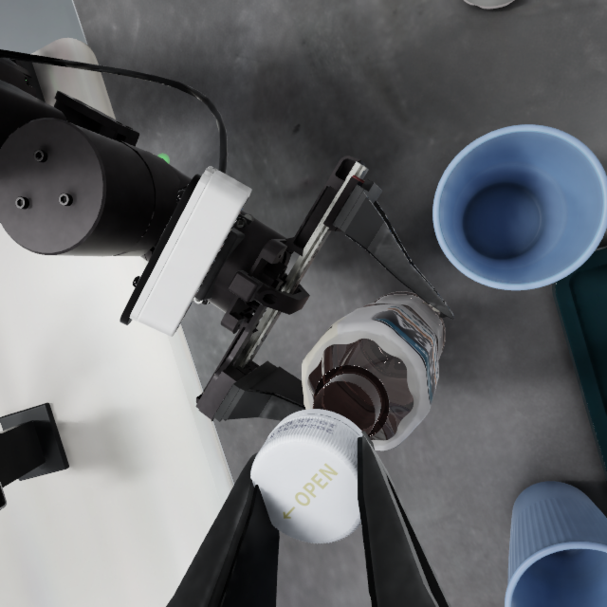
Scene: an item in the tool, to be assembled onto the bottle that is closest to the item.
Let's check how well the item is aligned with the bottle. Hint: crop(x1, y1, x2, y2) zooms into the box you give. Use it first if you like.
crop(170, 310, 440, 580)
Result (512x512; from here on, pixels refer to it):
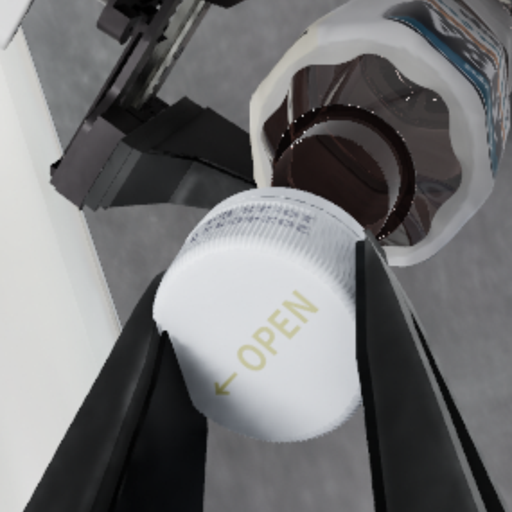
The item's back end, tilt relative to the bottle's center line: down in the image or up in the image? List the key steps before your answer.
Leading end at (286,283)
10 mm back along its center line: (268,323)
If it were straight, that would be at (266,312)
The difference has a component of 10.8 px down in the image
At about 7.26 px/mm, that's 10.8 / 7.26 = 1.5 mm
Its back end leans asin(1.5 / 10) = 9° that way, so its leading end points up in the image
Answer: down
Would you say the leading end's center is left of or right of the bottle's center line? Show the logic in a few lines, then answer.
Leading end at (286,283), bottle at (328,194)
Gap along the axis ≈ 55.4 mm
Pushed straight on, it lands at (360,175)
Its miss has a component of 31.3 px right
Scale that way ≈ 4.97 px/mm
Offset = 31.3 / 4.97 = 6.3 mm
Answer: right
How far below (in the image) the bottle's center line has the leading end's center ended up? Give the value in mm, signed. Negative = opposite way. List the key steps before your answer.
Leading end at (286,283), bottle at (328,194)
Gap along the axis ≈ 55.4 mm
Pushed straight on, it lands at (360,175)
Its miss has a component of 22.6 px up in the image
Scale that way ≈ 4.92 px/mm
Offset = 22.6 / 4.92 = 4.6 mm
Answer: -4.6
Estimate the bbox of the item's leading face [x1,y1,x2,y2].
[188, 186, 391, 375]
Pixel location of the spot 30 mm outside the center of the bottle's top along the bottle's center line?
(289,247)
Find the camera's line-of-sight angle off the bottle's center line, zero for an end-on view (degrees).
22°
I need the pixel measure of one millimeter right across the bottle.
4.9
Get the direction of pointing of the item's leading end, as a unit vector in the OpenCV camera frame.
[0.27, -0.24, 0.93]
